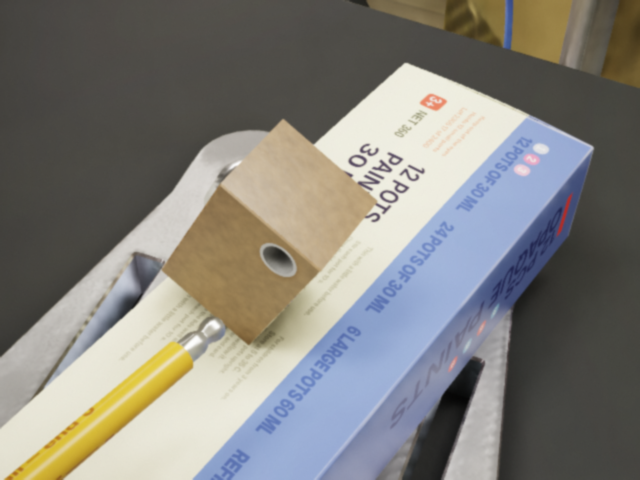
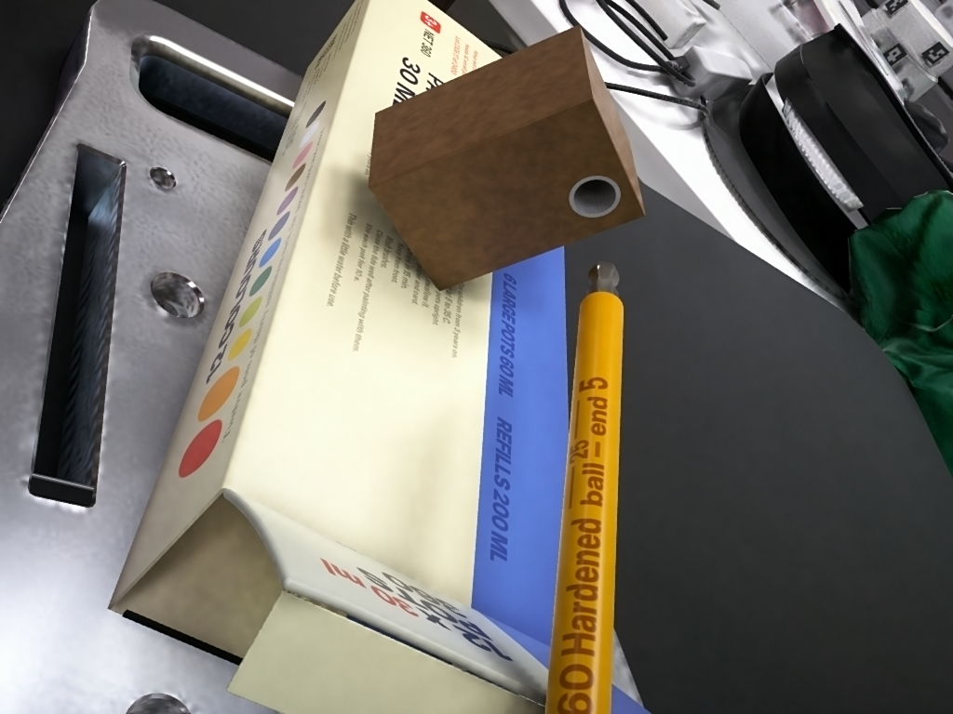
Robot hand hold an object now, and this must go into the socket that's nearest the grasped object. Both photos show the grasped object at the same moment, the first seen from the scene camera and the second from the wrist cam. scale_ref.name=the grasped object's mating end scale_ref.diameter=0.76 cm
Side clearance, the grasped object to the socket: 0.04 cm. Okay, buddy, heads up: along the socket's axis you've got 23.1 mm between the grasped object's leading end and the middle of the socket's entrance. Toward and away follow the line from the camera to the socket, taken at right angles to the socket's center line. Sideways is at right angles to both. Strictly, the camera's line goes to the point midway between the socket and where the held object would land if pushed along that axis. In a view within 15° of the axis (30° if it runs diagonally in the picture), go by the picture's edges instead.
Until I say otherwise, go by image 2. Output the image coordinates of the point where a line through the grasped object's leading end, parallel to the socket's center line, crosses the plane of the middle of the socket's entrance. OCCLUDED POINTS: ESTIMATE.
(592, 194)

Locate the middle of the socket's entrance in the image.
(594, 196)

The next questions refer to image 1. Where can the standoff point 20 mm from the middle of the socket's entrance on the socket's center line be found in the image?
(230, 315)

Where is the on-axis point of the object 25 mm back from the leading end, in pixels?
(137, 392)

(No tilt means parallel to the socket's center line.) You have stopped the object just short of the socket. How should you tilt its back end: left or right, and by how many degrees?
Right, 8°

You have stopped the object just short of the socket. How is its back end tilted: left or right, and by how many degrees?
Left, 8°

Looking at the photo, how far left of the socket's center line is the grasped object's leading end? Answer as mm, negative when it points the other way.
+1

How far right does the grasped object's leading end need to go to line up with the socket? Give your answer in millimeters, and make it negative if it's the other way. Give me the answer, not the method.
+1

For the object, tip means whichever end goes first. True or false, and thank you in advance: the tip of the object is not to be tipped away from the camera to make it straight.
False

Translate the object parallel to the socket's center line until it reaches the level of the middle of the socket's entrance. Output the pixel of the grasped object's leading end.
(275, 258)

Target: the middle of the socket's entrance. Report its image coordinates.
(278, 260)

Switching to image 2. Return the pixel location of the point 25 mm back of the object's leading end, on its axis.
(598, 356)

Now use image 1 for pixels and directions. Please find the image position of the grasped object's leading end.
(219, 323)

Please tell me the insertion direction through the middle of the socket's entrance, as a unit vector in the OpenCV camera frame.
[0.51, -0.62, 0.60]

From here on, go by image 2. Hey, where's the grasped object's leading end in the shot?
(604, 269)

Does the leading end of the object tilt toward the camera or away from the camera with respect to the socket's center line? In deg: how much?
7 deg away

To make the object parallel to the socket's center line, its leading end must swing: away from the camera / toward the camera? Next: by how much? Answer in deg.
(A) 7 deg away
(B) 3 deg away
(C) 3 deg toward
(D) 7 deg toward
D
